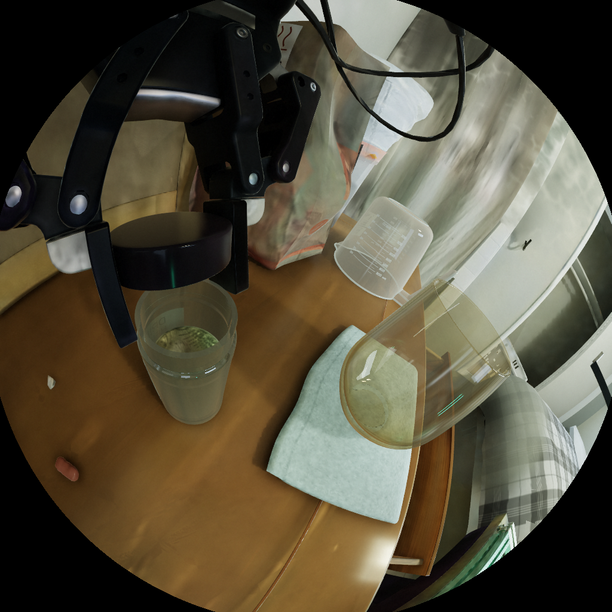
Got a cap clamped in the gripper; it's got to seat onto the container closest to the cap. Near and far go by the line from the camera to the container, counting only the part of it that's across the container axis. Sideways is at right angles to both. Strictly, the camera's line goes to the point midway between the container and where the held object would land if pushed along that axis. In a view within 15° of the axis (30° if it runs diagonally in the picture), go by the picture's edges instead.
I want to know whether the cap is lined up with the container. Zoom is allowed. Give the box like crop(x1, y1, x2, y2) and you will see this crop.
crop(40, 170, 300, 430)
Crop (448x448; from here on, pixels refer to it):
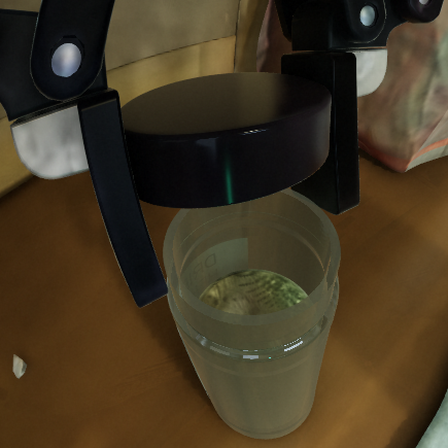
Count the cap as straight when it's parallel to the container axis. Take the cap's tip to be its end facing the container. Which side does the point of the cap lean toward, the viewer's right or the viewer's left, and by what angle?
The viewer's right, 6°
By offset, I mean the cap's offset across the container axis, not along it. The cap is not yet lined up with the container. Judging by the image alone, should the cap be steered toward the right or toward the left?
Toward the right
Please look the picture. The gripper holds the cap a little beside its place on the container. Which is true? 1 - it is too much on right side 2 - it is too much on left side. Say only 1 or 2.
2
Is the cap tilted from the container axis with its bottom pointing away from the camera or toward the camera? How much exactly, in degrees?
14° toward
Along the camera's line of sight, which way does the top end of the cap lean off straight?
Away from the camera
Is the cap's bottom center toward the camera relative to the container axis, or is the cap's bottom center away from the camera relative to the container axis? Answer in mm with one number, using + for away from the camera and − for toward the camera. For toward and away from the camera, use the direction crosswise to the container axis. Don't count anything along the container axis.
13
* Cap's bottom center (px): (224, 152)
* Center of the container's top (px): (251, 242)
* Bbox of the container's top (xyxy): [162, 181, 341, 326]
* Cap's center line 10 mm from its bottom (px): (221, 105)
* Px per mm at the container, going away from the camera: 3.7
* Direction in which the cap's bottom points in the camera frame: [-0.19, 0.82, 0.55]
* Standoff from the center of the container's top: 13 mm
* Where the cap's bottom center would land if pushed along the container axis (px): (225, 199)
